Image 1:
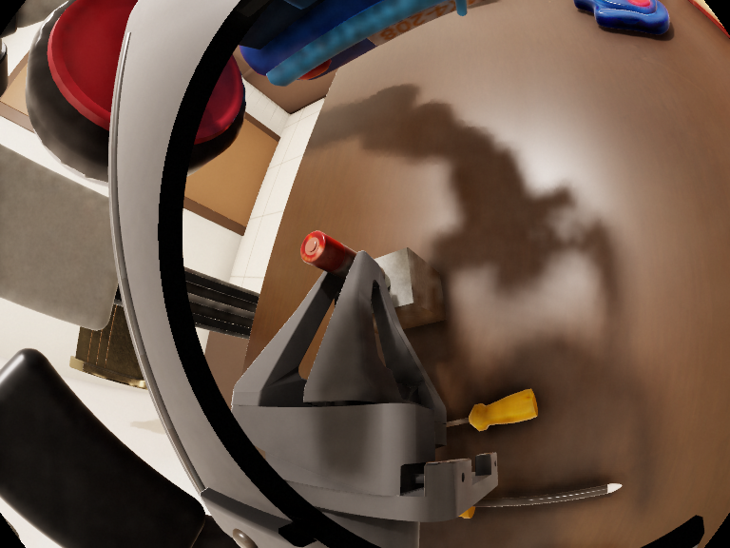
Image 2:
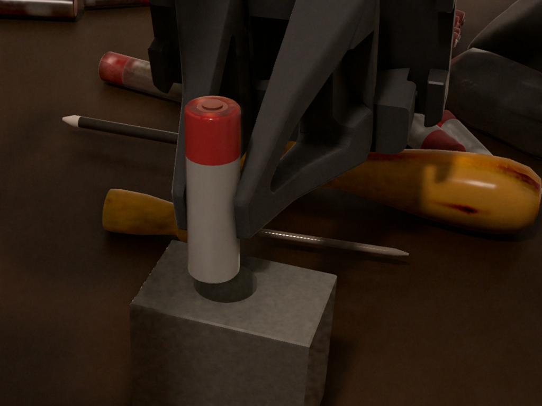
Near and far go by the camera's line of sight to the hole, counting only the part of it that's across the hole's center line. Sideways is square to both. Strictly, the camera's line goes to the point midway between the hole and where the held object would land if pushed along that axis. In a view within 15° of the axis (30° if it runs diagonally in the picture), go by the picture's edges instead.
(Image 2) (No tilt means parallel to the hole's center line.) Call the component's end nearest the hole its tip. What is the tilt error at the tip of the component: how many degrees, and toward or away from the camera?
4° toward the camera

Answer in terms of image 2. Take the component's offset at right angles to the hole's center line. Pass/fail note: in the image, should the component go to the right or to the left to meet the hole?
To the right

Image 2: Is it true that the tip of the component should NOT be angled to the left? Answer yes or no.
no

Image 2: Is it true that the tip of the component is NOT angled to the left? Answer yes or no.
yes

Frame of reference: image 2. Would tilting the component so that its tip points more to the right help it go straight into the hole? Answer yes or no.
no

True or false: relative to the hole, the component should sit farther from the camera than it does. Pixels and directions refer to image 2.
True

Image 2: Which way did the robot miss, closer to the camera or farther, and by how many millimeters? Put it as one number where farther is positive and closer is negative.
-2 mm

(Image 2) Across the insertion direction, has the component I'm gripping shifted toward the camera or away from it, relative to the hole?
It has shifted toward the camera.
